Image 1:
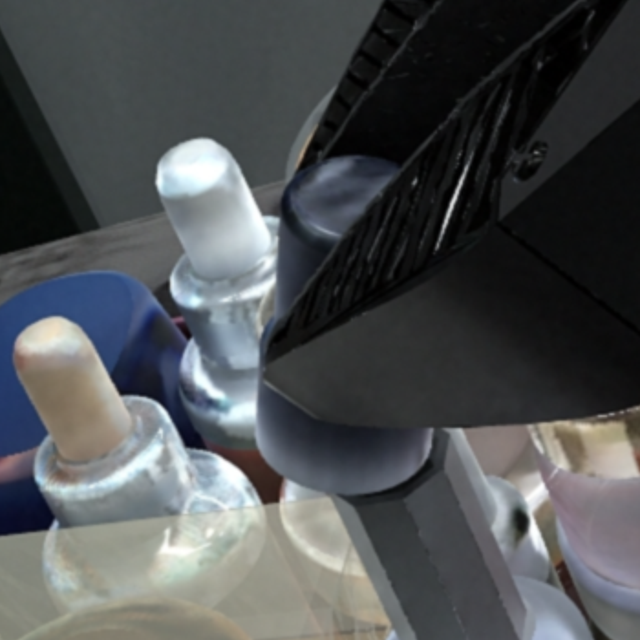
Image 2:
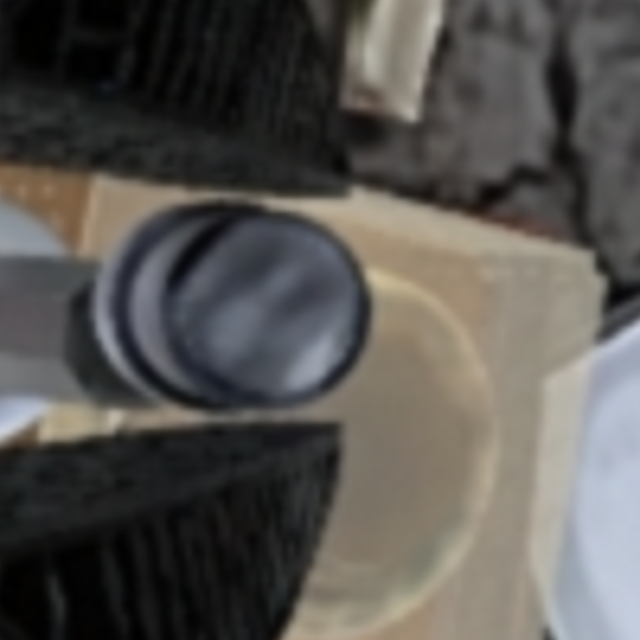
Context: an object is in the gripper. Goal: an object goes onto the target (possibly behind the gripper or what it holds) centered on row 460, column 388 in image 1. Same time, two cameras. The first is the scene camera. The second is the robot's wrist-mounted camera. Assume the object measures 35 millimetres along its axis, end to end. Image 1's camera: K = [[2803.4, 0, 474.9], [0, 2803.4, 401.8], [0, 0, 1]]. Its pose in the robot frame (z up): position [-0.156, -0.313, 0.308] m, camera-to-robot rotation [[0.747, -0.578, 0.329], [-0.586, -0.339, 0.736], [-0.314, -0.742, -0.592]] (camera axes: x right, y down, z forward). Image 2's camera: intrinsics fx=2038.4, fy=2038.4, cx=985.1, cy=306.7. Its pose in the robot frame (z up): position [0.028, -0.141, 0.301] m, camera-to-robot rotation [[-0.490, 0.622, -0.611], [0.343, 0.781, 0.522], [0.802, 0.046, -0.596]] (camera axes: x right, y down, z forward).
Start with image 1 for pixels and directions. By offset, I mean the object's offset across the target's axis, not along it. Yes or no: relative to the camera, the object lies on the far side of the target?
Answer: No

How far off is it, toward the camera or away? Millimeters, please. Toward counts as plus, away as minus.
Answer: +2.8 mm

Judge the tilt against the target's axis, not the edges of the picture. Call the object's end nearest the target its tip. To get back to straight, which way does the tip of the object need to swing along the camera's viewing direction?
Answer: Toward the camera

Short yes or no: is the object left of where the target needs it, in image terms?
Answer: Yes

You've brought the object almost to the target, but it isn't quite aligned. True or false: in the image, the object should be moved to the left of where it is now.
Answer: False

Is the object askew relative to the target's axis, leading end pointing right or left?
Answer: Left

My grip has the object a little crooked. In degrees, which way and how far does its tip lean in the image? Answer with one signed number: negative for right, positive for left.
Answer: 22°

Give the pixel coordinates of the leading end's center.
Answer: (343, 435)

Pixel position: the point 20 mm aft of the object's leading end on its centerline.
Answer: (353, 303)

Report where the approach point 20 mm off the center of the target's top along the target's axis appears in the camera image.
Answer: (331, 336)

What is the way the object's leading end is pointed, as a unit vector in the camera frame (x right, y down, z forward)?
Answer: [-0.09, 0.76, 0.64]

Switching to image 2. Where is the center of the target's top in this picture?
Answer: (135, 336)

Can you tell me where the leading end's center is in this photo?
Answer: (204, 304)

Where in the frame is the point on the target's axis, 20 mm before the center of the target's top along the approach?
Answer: (248, 348)

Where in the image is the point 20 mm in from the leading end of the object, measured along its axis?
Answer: (240, 308)

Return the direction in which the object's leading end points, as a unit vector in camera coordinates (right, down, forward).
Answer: [-0.50, -0.02, 0.87]

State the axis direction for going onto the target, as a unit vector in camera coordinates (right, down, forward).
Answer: [-0.80, -0.05, 0.60]

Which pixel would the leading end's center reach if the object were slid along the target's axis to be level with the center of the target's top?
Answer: (159, 301)

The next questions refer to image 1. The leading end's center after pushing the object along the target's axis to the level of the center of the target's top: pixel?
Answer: (366, 485)
